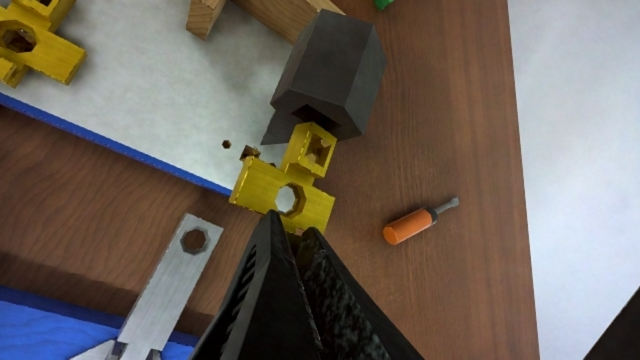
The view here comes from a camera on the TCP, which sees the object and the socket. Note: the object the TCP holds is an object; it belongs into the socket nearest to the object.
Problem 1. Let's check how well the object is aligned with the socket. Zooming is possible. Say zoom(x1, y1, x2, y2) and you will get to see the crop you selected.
zoom(230, 80, 440, 290)
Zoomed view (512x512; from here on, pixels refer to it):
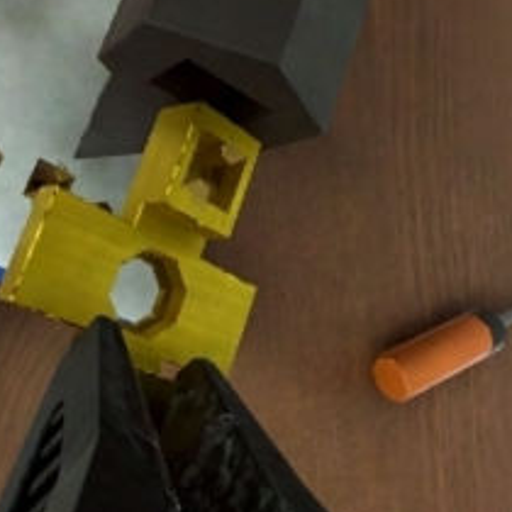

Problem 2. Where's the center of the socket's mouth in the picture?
(209, 96)

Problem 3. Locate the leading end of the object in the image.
(211, 125)

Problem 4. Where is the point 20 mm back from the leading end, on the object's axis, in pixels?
(176, 222)

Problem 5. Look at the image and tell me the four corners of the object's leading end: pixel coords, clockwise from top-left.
(160, 108), (201, 99), (262, 142), (219, 147)

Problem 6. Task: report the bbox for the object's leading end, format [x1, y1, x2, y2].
[160, 99, 262, 147]

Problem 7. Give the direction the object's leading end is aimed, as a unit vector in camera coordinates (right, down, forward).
[0.32, -0.92, 0.22]

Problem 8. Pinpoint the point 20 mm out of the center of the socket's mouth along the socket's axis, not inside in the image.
(173, 194)

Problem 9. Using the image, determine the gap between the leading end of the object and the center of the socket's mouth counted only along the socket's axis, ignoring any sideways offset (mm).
3.3 mm

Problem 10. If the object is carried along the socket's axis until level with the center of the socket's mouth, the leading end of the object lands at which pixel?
(217, 110)

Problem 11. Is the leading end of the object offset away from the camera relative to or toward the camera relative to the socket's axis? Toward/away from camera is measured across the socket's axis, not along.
Away

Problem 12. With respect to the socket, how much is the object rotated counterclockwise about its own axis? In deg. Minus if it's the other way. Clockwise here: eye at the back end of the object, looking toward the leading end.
-10

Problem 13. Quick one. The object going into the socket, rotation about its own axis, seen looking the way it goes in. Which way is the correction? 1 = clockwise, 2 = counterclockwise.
2

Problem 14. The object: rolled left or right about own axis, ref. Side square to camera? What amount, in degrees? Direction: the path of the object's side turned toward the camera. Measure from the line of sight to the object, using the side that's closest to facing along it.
Right, 33°

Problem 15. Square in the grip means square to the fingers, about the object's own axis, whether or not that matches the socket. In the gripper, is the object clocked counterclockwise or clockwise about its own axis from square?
Clockwise
